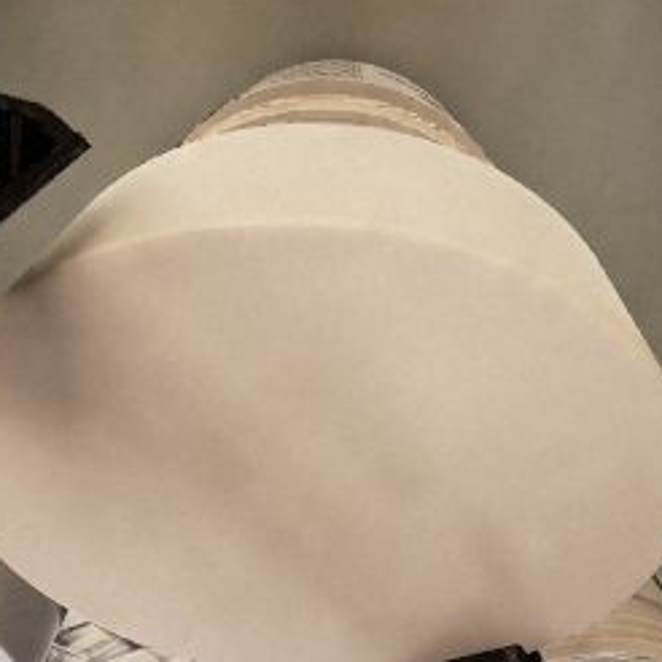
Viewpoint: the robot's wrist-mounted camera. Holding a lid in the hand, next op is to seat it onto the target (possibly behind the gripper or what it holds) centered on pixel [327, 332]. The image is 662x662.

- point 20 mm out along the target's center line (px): [322, 380]
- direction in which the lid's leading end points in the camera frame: [0.04, -0.64, 0.77]
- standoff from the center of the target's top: 32.3 mm
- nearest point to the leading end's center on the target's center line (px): [318, 418]
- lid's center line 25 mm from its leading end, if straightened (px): [320, 521]
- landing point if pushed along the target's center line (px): [334, 328]
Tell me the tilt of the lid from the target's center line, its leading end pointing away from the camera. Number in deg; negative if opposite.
-8
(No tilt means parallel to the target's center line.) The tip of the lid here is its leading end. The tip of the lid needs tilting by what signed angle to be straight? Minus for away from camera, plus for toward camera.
-8°
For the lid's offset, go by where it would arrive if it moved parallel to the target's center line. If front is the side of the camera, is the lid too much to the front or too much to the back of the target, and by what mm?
Too much to the front, 1.2 mm.
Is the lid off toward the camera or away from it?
toward
